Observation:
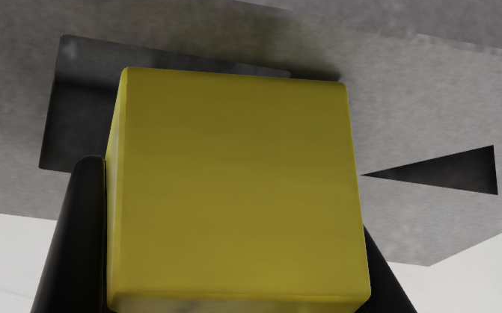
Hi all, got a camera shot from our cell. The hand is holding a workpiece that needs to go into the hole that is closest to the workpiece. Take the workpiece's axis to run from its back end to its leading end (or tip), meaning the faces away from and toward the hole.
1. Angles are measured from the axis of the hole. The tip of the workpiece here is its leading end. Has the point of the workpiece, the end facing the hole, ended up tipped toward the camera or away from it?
Away from it
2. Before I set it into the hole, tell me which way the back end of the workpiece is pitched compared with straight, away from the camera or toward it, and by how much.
Toward the camera by 7°
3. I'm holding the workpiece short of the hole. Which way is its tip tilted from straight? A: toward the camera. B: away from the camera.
B
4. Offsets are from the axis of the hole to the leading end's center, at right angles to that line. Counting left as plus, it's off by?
-9.1 mm
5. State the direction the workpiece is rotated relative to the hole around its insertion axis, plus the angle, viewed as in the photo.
counterclockwise, 2°
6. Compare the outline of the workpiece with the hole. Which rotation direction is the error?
Counterclockwise
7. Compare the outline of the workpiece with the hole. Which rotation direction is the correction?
Clockwise
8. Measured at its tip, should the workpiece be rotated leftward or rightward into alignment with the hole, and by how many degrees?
Rightward, 5°
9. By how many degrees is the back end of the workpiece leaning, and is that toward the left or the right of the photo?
5°, toward the right.
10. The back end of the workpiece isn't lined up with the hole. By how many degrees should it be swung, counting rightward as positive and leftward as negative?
-5°
